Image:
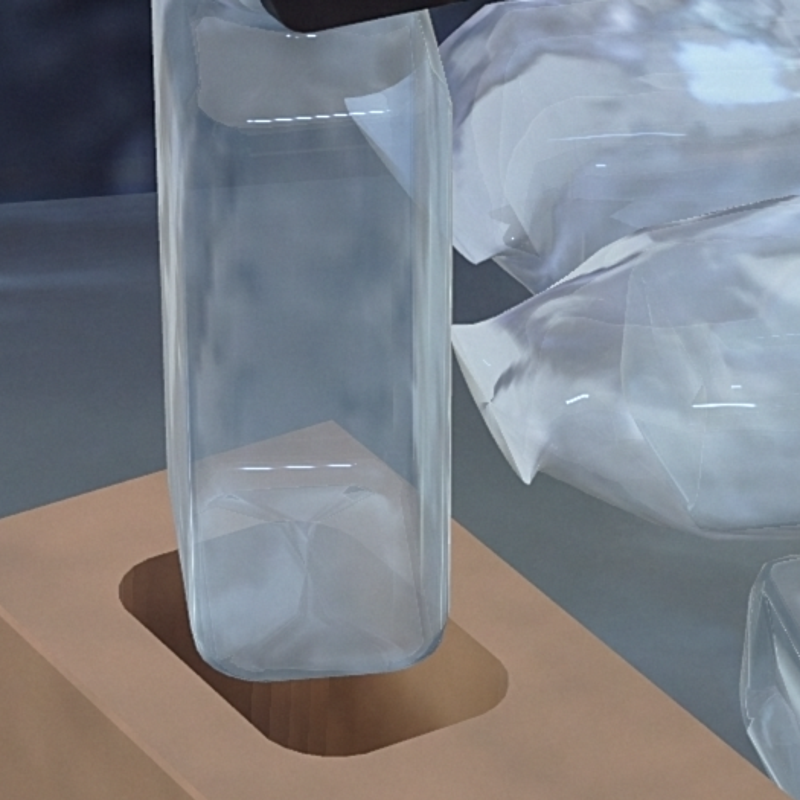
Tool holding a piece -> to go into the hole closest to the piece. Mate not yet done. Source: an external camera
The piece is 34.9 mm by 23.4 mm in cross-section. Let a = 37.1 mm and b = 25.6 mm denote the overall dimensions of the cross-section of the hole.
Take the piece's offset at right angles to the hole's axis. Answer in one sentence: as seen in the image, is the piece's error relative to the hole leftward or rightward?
Its error is leftward.
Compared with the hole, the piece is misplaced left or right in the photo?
Left
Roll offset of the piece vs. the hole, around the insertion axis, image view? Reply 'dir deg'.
cw 26.6
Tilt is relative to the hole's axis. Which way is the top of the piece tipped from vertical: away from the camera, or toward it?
toward
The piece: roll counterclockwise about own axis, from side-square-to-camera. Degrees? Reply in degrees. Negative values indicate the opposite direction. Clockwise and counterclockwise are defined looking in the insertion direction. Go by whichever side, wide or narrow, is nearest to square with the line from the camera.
6.1
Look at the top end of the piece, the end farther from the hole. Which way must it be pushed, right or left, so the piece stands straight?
Right
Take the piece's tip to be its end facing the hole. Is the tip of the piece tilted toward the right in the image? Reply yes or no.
yes
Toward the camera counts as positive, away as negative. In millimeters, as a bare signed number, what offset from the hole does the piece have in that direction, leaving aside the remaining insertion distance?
-1.4
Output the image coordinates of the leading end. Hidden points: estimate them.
(306, 578)
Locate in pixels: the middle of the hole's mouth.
(311, 634)
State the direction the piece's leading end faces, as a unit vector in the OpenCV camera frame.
[0.01, 0.81, 0.59]
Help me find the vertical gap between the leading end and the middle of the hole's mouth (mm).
5.2
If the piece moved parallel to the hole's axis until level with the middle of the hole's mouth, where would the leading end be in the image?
(304, 626)
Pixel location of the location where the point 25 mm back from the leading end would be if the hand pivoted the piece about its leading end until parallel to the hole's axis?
(319, 343)
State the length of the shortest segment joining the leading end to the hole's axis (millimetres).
1.6
